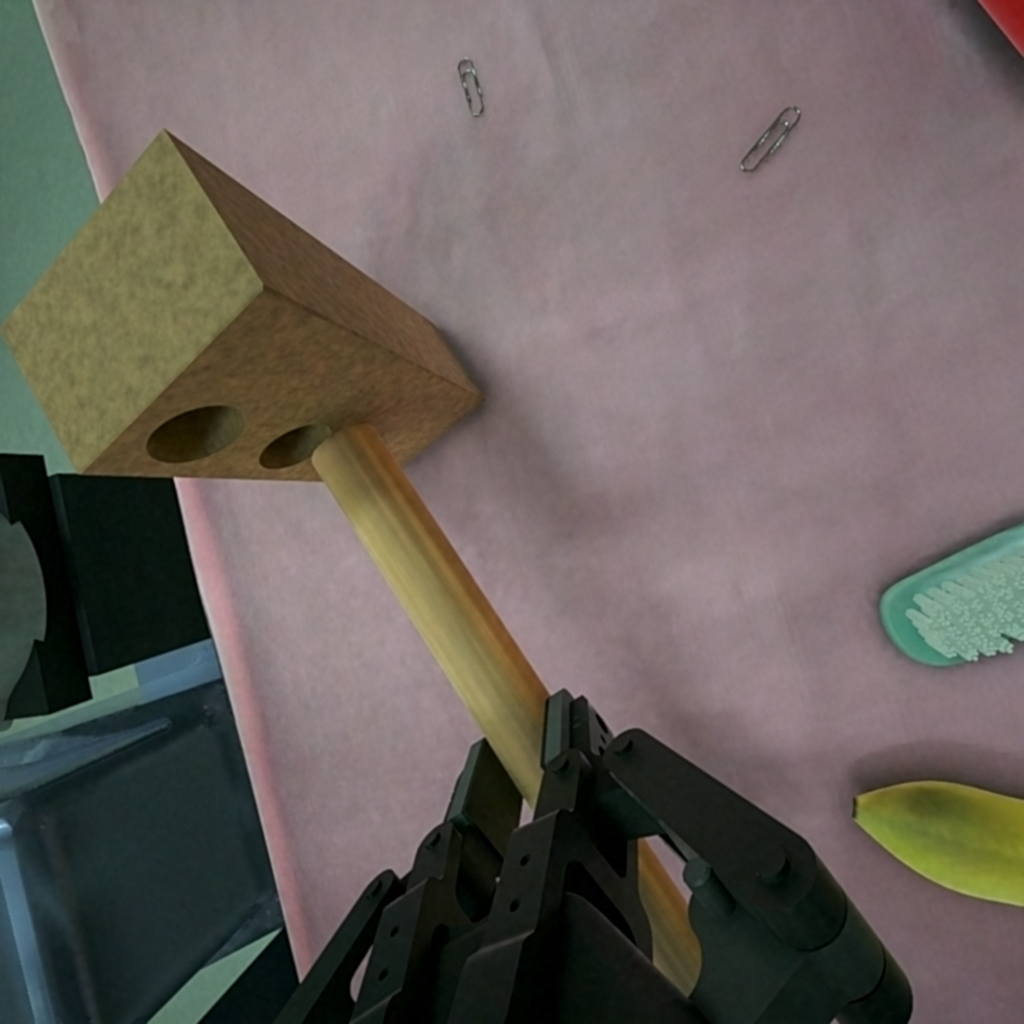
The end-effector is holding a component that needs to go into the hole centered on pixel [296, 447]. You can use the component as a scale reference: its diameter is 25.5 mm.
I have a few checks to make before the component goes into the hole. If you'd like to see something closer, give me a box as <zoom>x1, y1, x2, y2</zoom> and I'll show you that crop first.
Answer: <zoom>200, 310, 570, 680</zoom>
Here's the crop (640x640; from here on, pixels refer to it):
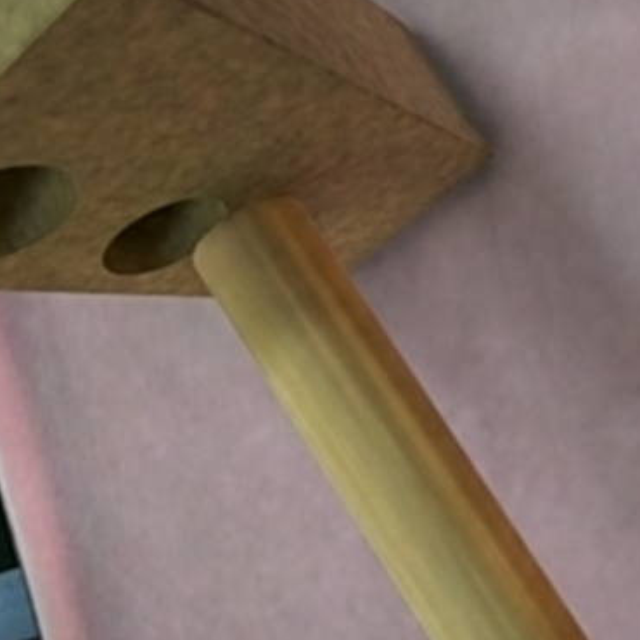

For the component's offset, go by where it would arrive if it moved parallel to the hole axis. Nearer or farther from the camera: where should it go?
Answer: nearer

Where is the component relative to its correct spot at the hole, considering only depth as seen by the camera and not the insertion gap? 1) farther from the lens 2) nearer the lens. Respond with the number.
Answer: 1

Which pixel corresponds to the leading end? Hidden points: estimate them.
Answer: x=247, y=232

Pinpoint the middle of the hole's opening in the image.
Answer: x=166, y=237

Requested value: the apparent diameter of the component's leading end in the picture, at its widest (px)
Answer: 124 px

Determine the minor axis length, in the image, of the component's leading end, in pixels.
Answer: 49 px

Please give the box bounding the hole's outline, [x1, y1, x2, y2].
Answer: [102, 197, 226, 275]

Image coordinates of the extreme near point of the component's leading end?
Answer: x=235, y=209

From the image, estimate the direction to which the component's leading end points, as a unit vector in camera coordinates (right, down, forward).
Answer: [-0.56, -0.82, 0.12]

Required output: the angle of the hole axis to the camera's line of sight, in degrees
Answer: 64.9°

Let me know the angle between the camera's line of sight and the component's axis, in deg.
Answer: 67.3°

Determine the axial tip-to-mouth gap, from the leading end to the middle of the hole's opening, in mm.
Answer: 7 mm

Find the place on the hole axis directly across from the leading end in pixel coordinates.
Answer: x=183, y=264

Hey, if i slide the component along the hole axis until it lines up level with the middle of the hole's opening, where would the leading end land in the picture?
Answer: x=231, y=206
